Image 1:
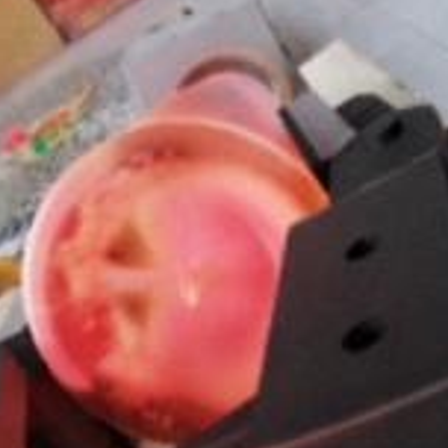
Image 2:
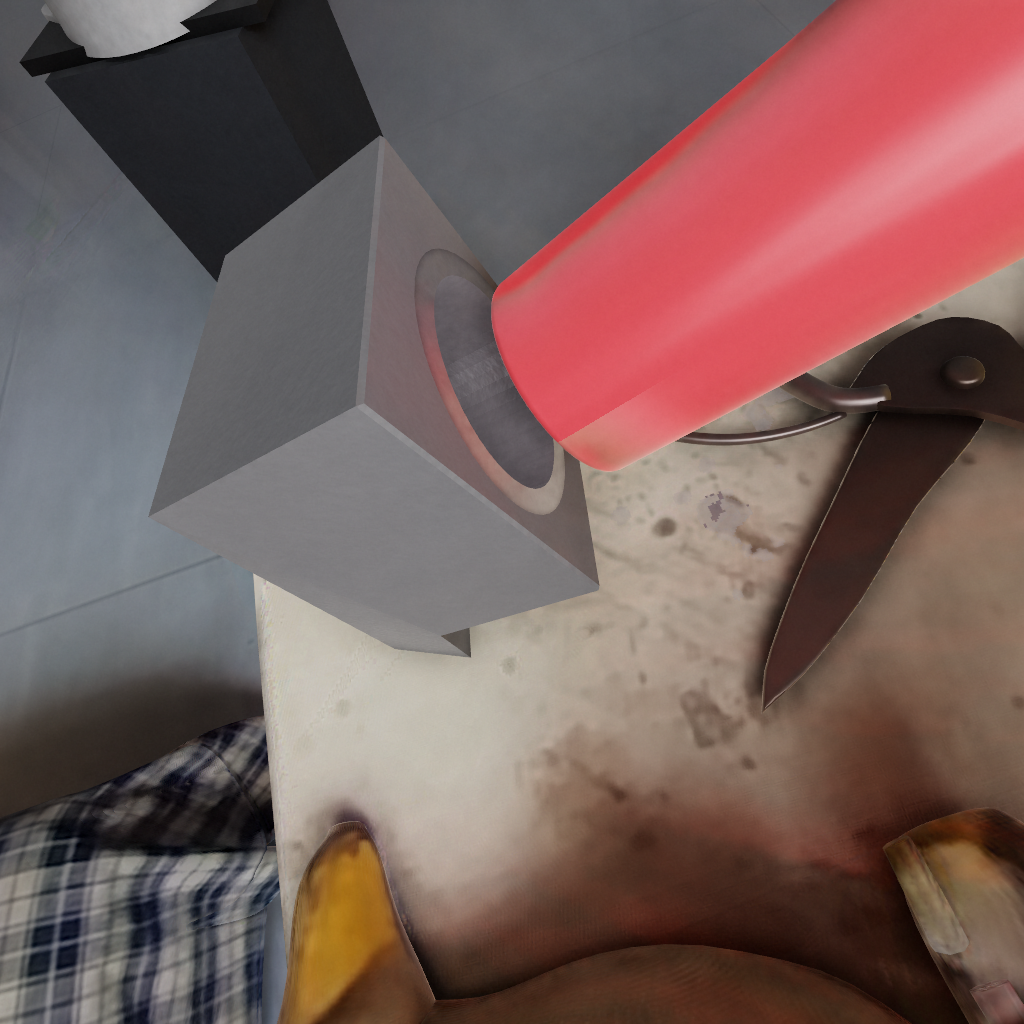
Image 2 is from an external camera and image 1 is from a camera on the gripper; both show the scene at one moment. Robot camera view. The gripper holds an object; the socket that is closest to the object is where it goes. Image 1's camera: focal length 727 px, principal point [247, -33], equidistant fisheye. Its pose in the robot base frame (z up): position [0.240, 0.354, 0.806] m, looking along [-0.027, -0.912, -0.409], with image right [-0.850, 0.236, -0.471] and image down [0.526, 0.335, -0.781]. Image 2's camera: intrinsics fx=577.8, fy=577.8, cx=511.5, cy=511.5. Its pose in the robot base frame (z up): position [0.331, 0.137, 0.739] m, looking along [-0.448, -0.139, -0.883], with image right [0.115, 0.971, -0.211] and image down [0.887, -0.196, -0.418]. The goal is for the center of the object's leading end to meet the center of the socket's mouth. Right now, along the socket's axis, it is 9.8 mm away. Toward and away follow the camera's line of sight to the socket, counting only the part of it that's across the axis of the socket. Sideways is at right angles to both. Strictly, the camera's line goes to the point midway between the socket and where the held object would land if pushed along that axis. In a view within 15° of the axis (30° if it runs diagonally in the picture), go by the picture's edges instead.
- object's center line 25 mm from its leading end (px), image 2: [694, 285]
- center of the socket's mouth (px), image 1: [227, 105]
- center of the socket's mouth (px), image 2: [502, 382]
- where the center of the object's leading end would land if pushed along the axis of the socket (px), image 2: [514, 400]
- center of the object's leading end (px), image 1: [229, 123]
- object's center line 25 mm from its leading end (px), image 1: [227, 130]

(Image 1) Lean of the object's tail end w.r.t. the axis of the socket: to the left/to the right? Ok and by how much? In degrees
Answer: 2° left
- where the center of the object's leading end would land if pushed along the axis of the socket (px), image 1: [228, 116]
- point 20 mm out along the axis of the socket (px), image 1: [229, 120]

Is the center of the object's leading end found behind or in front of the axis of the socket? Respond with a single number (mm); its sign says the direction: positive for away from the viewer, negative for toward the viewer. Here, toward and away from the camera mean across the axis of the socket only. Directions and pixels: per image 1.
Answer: 4
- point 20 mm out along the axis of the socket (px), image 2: [608, 331]
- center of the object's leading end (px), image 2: [563, 378]

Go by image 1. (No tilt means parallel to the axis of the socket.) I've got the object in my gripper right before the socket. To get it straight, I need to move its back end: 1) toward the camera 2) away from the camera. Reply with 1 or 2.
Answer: 2

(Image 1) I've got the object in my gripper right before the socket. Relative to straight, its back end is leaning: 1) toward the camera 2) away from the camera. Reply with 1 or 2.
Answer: 1
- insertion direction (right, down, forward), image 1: [-0.07, -0.07, 0.99]

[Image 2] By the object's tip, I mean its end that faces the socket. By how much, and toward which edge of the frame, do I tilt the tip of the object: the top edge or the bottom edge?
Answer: 9° toward the top edge

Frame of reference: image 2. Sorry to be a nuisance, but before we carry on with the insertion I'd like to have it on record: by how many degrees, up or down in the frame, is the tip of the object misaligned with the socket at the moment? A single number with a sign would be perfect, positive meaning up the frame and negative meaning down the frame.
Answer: -9°
